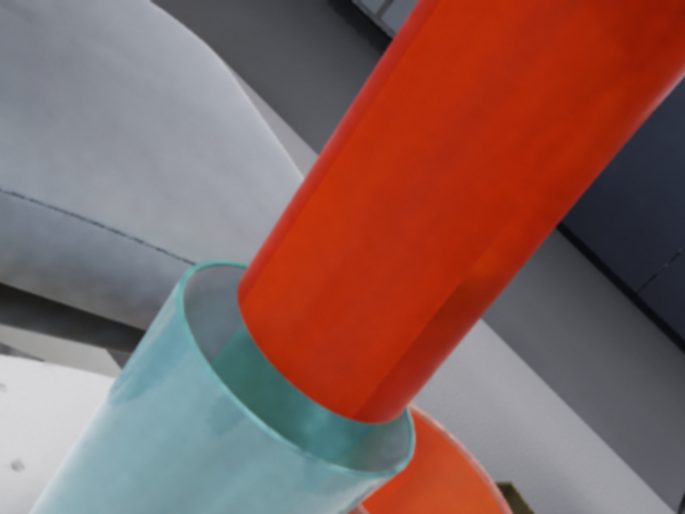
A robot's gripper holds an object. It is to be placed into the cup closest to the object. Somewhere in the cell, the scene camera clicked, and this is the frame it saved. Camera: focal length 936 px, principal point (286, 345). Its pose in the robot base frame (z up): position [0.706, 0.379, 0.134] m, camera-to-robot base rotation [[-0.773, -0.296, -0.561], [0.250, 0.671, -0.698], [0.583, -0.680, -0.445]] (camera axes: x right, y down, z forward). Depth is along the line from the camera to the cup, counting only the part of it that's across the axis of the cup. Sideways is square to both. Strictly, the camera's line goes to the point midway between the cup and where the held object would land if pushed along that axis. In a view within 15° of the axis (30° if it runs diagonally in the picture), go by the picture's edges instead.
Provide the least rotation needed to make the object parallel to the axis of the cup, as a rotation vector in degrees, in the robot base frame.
[1, 0, 0]
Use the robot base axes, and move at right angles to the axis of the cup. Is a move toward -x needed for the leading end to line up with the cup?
no
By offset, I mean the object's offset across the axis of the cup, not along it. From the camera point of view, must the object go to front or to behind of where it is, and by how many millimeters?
To front, 2 mm
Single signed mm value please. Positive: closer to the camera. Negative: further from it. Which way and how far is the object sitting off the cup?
-2
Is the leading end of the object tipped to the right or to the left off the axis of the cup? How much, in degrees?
0°
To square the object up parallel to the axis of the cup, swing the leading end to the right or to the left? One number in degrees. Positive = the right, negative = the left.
0
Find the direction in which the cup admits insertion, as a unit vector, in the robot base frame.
[0.00, 0.00, -1.00]
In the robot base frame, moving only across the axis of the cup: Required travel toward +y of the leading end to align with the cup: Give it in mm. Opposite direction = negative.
1
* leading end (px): (319, 346)
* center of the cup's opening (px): (302, 361)
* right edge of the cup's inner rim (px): (409, 456)
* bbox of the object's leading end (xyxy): [232, 272, 399, 428]
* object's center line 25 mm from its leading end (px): (418, 235)
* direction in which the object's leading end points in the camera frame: [-0.58, 0.67, 0.46]
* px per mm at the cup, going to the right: 6.1
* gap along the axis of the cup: 3 mm
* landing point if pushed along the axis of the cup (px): (307, 359)
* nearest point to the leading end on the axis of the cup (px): (314, 348)
